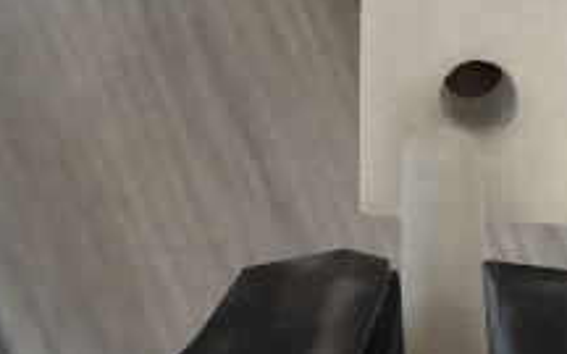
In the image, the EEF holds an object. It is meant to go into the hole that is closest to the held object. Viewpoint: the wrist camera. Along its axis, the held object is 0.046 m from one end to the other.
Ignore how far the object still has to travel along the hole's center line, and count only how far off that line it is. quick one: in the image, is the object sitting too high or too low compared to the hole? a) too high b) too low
b
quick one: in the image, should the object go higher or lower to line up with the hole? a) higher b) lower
a
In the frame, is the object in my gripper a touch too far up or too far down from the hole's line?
down
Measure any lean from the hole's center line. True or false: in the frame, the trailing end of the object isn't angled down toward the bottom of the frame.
False
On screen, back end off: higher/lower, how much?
Lower, 24°
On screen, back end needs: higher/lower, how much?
Higher, 24°
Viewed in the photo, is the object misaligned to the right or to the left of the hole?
Left
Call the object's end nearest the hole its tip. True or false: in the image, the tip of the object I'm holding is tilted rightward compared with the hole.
False
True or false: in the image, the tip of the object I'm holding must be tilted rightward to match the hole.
True
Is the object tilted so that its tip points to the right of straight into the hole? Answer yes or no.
no
